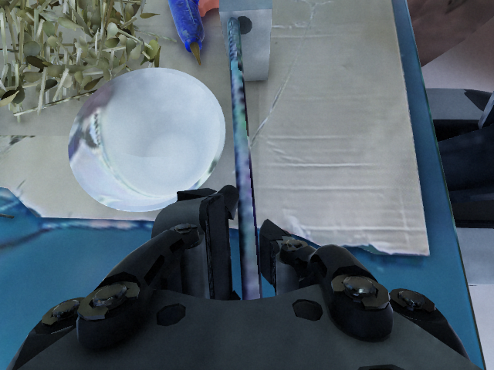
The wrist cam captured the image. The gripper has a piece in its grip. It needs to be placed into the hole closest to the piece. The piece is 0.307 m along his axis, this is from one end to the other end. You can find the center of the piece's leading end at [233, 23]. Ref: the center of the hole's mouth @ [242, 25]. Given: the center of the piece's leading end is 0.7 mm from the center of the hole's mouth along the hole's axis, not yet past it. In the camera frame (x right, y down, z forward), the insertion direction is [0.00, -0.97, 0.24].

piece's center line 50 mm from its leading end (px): [236, 74]
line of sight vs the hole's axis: 38°
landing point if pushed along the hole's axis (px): [233, 22]
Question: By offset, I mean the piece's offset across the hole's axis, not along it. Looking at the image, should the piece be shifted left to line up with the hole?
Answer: No
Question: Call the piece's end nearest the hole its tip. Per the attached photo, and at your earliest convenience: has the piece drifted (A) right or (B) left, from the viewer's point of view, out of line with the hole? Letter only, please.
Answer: B
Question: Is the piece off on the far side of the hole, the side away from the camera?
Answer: No
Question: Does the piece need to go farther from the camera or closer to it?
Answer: Farther from the camera, by 1.9 mm.
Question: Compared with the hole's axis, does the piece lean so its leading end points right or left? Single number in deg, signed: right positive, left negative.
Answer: -4
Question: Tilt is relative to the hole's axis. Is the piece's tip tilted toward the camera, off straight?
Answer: No.
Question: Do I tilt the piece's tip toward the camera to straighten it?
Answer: Yes.
